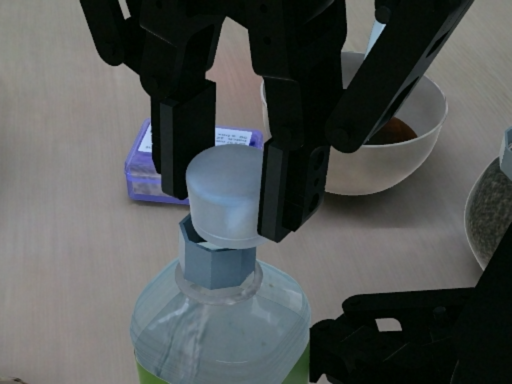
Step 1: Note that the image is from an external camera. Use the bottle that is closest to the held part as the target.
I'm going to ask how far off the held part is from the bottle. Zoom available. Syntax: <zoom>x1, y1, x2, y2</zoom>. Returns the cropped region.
<zoom>130, 110, 320, 300</zoom>
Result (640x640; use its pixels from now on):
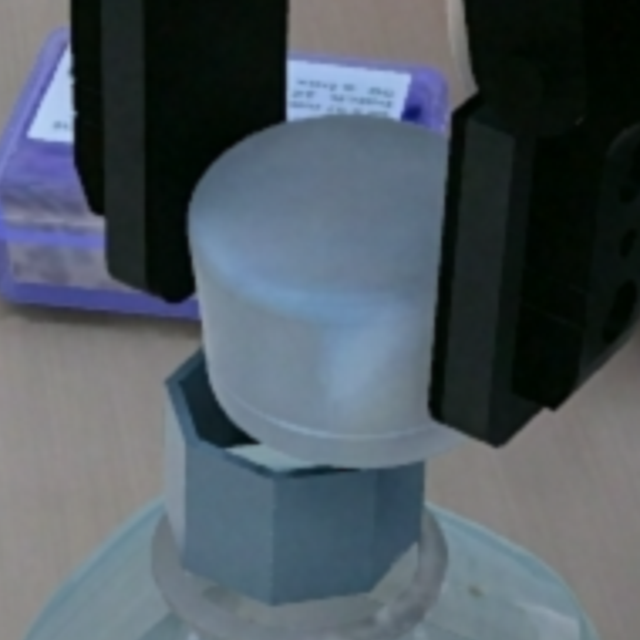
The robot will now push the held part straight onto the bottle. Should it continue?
Not yet. Tilt the held part's back end 3.2 degrees right and 4.3 degrees farther from the camera, pivoting on its bottom. Shift the held part 6.7 mm left and 1.5 mm farther from the camera. Then slide it straight on.
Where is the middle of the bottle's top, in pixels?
(297,396)
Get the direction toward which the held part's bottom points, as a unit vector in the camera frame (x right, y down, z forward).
[0.00, 0.76, 0.65]
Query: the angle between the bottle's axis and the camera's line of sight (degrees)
51.5 degrees
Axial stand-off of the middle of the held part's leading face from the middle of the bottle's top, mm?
6.1 mm
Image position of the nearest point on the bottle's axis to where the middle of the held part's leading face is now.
(299,349)
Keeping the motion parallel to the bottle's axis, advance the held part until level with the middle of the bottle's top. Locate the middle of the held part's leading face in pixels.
(362,408)
